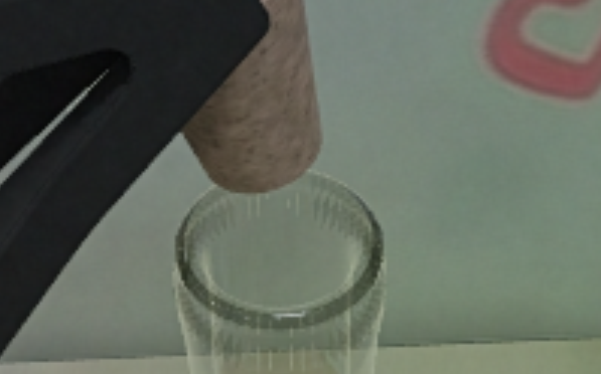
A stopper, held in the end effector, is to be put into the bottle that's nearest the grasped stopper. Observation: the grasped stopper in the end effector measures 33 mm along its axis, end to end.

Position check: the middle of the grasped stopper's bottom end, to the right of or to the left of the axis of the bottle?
Left
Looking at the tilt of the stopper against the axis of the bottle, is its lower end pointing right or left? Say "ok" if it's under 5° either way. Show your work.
Lower end at (262, 149)
10 mm back along its center line: (244, 99)
If it were straight, that would be at (259, 95)
The difference has a component of 15.1 px left
At about 7.76 px/mm, that's 15.1 / 7.76 = 1.9 mm
Its upper end leans asin(1.9 / 10) = 11° that way, so its lower end points right
Answer: Right
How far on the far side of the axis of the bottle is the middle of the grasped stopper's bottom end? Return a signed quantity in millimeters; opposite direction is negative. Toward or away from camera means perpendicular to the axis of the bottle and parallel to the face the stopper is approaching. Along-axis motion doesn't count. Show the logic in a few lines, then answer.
Lower end at (262, 149), bottle at (278, 238)
Gap along the axis ≈ 5.0 mm
Pushed straight in, it lands at (263, 174)
Its miss has a component of 64.0 px to the far side
Scale that way ≈ 5.5 px/mm
Offset = 64.0 / 5.5 = 11.6 mm
Answer: 11.6
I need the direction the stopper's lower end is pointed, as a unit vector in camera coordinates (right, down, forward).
[0.28, 0.60, 0.75]
